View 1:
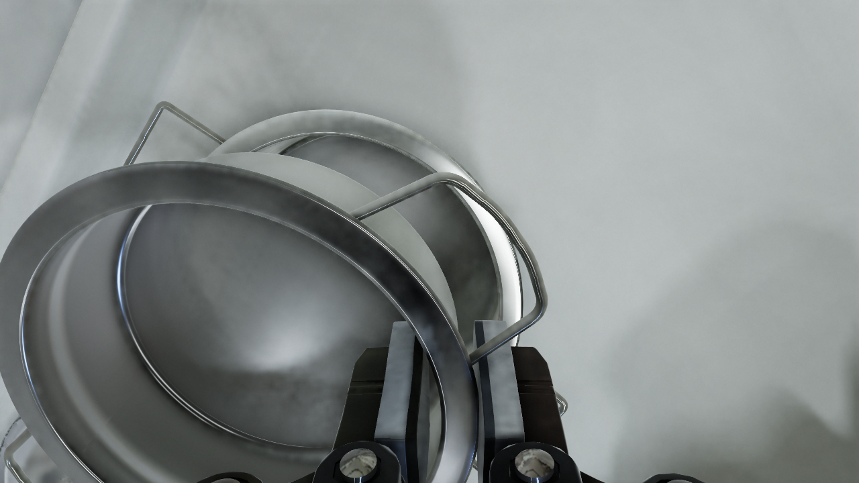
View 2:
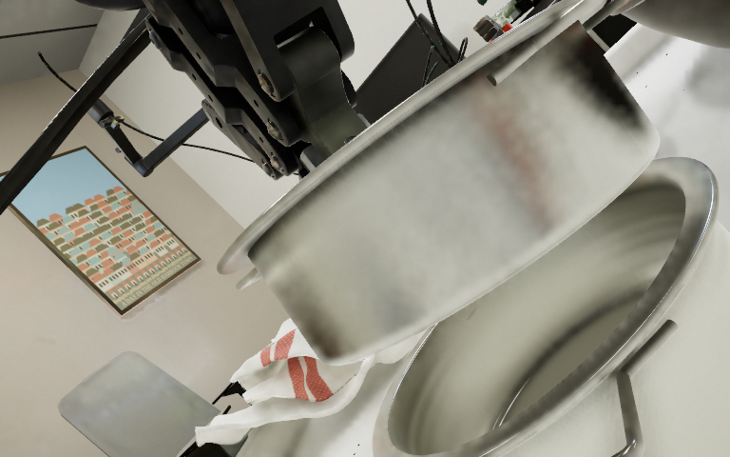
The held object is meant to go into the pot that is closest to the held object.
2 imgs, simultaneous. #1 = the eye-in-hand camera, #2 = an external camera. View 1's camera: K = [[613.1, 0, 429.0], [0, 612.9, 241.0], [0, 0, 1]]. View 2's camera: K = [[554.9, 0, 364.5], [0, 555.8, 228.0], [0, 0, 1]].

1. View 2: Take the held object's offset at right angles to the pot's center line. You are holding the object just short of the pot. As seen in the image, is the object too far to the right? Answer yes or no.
Yes
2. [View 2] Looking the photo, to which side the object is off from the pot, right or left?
Right
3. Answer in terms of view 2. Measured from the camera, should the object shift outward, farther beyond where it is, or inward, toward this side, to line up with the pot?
Outward
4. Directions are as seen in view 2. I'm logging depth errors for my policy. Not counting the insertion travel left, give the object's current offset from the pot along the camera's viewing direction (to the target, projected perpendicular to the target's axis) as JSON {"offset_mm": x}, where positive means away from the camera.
{"offset_mm": -7.3}
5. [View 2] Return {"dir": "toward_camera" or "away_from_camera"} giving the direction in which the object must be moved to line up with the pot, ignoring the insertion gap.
{"dir": "away_from_camera"}
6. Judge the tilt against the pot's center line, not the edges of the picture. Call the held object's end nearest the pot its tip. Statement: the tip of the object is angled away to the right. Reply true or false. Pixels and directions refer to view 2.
false
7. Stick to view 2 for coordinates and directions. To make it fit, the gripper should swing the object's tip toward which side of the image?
Right
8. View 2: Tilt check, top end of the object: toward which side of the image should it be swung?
Left
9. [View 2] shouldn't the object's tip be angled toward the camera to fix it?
no
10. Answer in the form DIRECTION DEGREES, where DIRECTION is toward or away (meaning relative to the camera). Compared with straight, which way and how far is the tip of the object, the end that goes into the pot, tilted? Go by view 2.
toward 4
